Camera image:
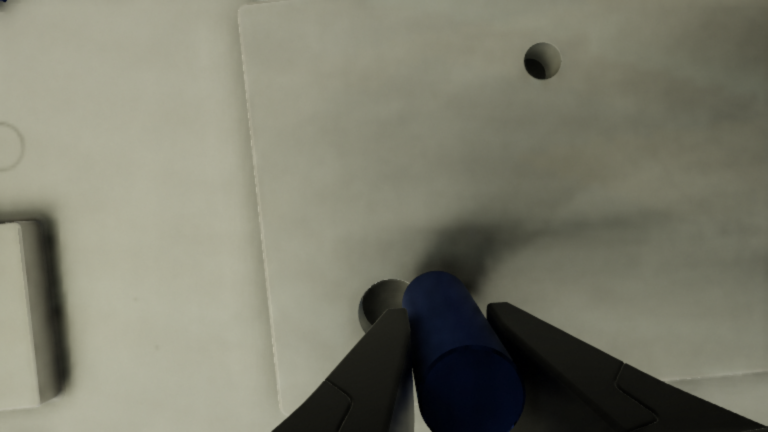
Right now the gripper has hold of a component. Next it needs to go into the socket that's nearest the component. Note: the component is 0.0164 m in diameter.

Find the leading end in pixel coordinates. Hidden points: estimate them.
[435, 303]
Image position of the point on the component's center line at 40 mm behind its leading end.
[462, 373]
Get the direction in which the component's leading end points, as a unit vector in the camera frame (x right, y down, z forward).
[-0.02, -0.13, 0.99]
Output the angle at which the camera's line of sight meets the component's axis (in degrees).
18 deg
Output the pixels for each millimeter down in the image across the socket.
4.0
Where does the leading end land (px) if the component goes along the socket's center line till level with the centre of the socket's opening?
[434, 300]
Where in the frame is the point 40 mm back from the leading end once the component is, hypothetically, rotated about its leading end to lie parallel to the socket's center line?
[453, 344]
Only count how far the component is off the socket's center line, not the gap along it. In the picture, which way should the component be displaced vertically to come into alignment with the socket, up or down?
Down
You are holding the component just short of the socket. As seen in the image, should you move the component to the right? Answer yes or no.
No
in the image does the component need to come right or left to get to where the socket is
left
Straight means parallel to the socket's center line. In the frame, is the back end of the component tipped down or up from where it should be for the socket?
down
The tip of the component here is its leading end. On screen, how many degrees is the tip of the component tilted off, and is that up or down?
7°, up
